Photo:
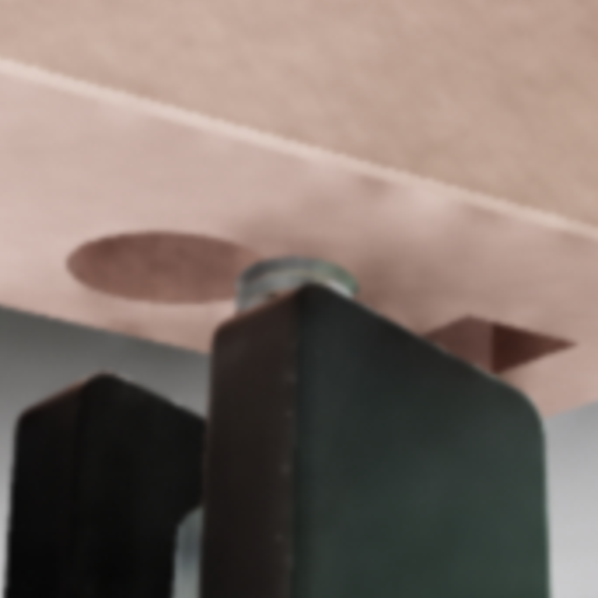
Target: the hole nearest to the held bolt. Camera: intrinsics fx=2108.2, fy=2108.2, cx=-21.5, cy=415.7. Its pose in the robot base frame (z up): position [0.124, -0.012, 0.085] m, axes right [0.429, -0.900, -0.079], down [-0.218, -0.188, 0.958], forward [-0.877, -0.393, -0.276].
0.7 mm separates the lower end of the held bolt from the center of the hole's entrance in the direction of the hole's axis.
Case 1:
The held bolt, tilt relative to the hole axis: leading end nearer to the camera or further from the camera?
further

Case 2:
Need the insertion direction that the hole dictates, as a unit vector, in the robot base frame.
[0.00, 0.00, -1.00]

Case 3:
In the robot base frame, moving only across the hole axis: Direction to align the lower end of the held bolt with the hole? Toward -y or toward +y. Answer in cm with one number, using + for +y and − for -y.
0.7

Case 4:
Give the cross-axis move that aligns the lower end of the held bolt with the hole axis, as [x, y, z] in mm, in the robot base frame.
[-3.8, 7.2, 0.0]

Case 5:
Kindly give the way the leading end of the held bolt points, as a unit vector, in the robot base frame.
[-0.13, -0.10, -0.99]

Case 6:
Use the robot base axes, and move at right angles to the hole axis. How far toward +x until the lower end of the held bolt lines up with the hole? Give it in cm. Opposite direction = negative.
-0.4
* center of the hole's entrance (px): (169,269)
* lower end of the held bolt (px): (297,287)
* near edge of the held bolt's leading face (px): (300,256)
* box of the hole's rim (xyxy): [65, 231, 273, 304]
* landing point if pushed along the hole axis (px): (297,277)
